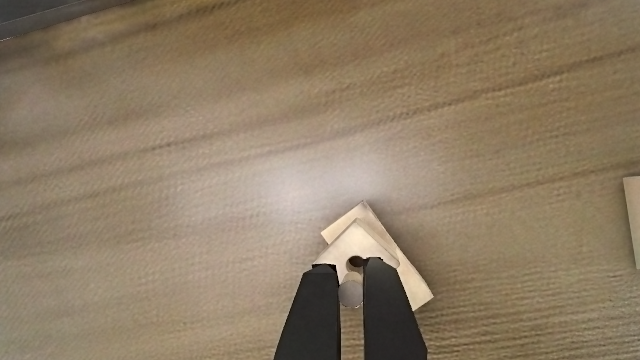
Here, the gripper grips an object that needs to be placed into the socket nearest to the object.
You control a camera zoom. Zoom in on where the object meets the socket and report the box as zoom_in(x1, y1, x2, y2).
zoom_in(310, 230, 410, 330)
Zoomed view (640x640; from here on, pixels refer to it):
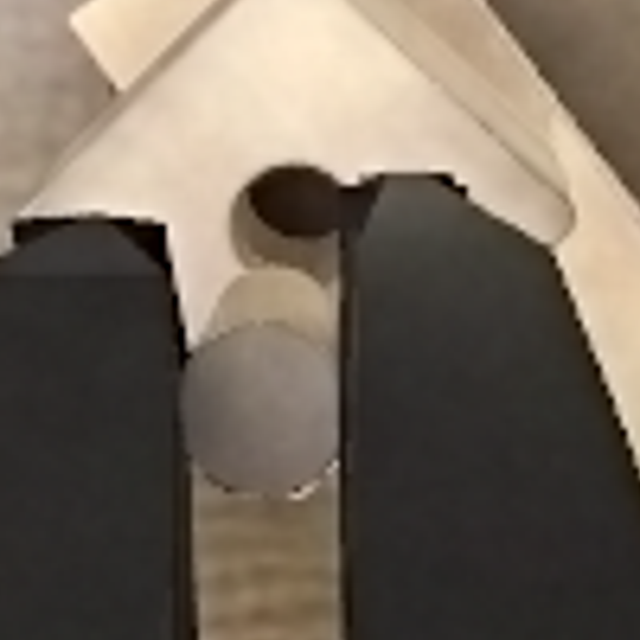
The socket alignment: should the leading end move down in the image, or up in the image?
up
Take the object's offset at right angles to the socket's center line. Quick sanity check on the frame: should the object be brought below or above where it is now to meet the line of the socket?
Above
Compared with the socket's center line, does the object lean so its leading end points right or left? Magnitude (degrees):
left, 2°
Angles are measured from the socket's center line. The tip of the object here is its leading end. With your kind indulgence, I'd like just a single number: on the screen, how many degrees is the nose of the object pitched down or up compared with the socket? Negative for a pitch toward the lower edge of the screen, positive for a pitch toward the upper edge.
-9°
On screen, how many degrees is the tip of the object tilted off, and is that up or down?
9°, down
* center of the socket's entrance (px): (295, 229)
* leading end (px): (274, 332)
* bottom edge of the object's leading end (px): (274, 399)
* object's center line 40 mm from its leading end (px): (263, 393)
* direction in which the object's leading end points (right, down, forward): [0.10, 0.17, 0.98]
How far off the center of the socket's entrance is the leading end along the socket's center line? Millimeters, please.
Can't tell exactly from nearly end-on: about 0 to 19 mm. A look from the side would settle it.
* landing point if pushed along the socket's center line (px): (276, 316)
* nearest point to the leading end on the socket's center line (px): (293, 242)
